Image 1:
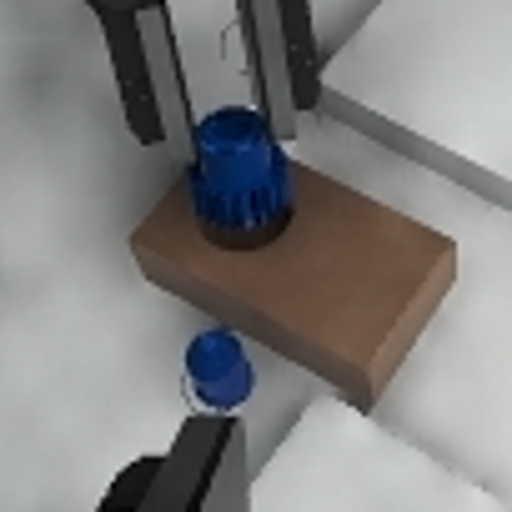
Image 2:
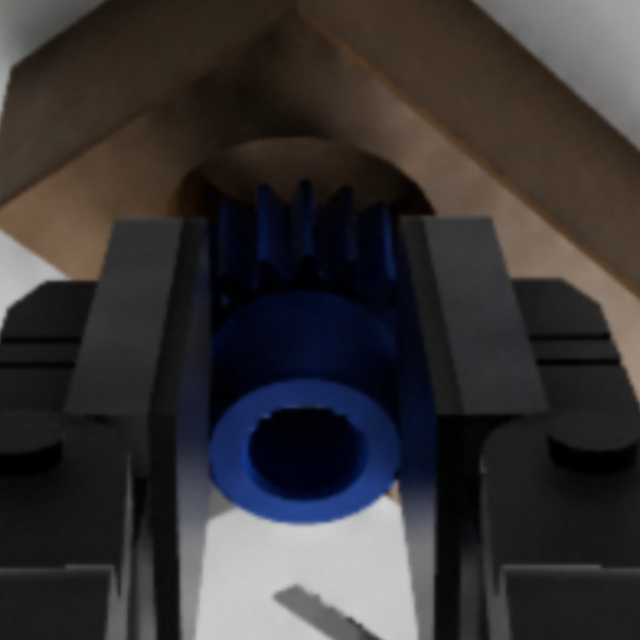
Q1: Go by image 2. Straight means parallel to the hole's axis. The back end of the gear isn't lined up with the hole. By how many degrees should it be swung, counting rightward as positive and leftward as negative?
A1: -4°

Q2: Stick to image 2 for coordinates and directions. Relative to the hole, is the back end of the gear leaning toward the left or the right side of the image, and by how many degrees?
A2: Toward the right side, 4 degrees

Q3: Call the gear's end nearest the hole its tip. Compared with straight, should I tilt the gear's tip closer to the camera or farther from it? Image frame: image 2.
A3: Closer to the camera.
